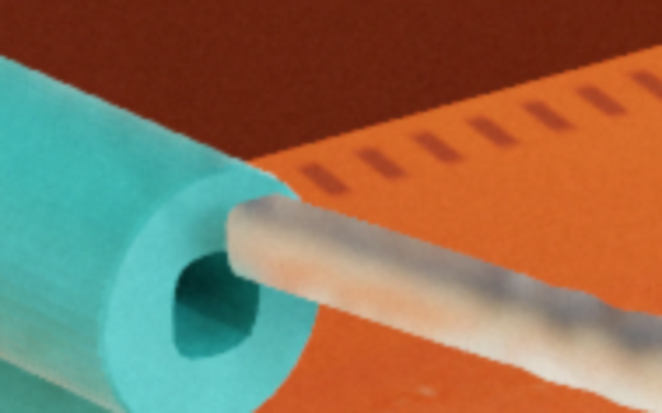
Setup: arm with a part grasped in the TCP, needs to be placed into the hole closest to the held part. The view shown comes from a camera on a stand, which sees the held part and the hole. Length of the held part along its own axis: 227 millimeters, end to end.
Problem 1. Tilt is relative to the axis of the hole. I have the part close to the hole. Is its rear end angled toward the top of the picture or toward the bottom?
Top
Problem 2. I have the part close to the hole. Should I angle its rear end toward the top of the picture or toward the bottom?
Bottom
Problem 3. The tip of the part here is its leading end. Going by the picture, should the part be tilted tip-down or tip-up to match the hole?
tip-up
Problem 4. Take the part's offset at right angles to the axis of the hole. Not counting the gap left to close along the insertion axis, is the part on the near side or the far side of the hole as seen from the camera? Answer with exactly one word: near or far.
near
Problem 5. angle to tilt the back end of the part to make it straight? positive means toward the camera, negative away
-3°
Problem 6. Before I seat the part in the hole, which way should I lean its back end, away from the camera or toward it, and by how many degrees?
Away from the camera, by 3 degrees.
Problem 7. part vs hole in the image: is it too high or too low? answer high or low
high
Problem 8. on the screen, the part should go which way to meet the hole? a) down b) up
a
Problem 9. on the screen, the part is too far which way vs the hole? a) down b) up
b
